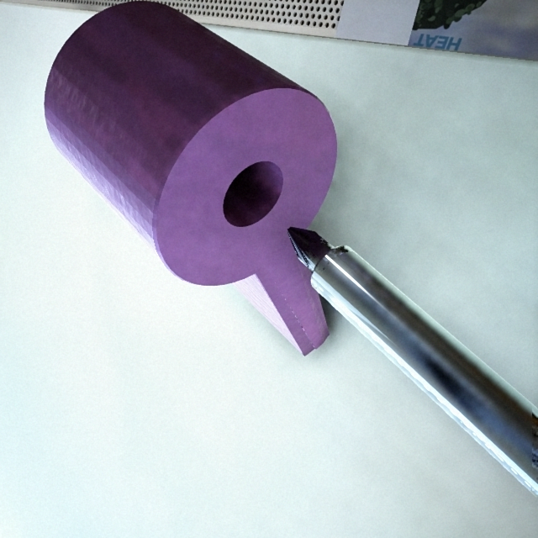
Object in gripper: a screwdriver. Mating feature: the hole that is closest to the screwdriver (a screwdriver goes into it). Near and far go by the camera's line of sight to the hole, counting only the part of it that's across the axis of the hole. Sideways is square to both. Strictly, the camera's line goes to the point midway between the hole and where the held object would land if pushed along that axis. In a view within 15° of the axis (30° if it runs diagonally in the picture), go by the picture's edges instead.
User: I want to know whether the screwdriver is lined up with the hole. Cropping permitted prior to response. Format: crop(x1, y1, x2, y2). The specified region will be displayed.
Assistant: crop(200, 100, 460, 360)
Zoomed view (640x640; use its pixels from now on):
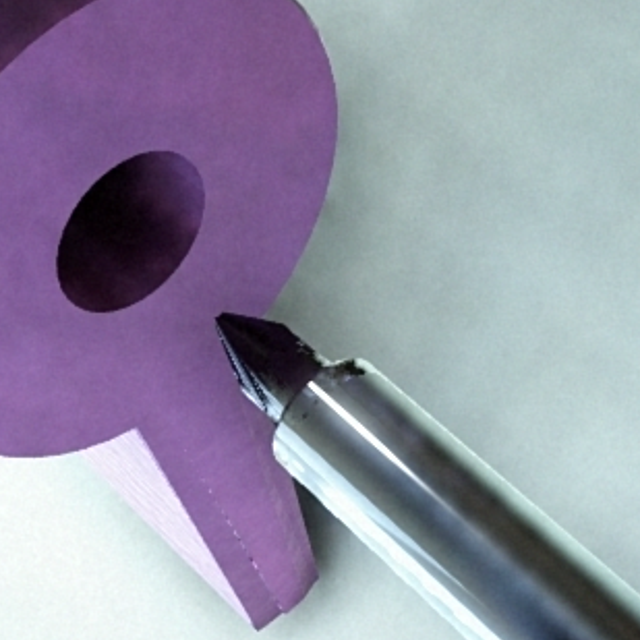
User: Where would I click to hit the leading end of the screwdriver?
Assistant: (218, 318)
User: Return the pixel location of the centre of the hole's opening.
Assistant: (132, 233)
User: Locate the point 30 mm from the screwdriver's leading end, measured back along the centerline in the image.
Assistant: (514, 583)
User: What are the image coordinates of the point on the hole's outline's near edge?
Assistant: (84, 193)
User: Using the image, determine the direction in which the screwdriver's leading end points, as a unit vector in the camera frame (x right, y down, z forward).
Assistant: [-0.62, -0.60, 0.50]
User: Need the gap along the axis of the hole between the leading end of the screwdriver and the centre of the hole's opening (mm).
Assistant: 6 mm
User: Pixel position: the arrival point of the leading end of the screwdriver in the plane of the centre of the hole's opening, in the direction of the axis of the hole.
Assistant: (170, 277)
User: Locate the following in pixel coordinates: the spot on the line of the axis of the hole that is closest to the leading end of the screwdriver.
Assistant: (182, 275)
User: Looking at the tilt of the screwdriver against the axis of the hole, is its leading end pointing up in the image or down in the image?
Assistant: Up
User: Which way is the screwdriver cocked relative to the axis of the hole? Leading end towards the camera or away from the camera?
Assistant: Towards
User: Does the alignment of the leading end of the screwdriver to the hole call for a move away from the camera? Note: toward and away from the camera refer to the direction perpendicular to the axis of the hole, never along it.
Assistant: No
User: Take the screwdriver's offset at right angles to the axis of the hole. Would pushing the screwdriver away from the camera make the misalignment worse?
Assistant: Yes
